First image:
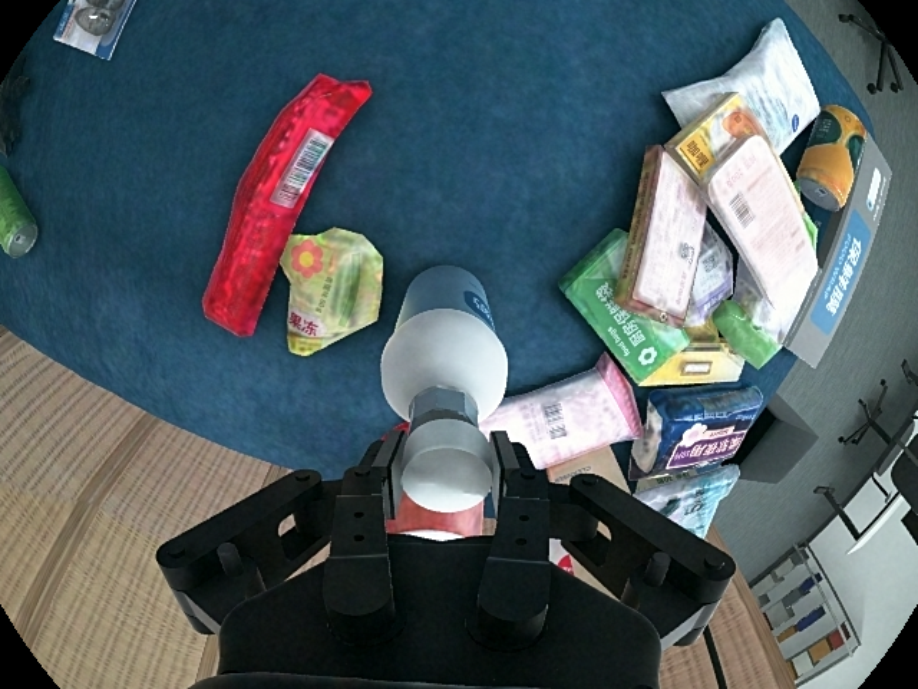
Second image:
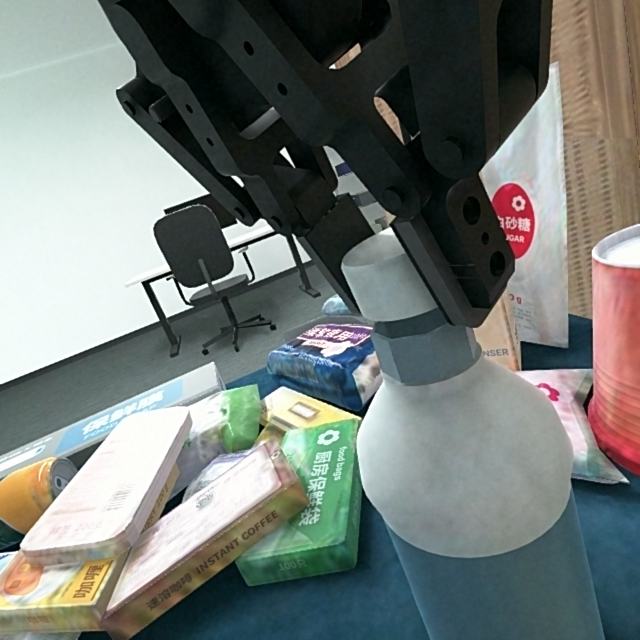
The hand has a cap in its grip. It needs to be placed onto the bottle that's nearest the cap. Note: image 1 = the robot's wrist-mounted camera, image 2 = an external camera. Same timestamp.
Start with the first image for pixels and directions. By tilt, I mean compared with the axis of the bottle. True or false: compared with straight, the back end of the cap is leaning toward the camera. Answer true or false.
true
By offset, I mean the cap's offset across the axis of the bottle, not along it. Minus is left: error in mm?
1.9 mm
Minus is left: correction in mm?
-1.9 mm
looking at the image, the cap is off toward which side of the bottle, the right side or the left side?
the right side
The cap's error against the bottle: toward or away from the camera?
Away
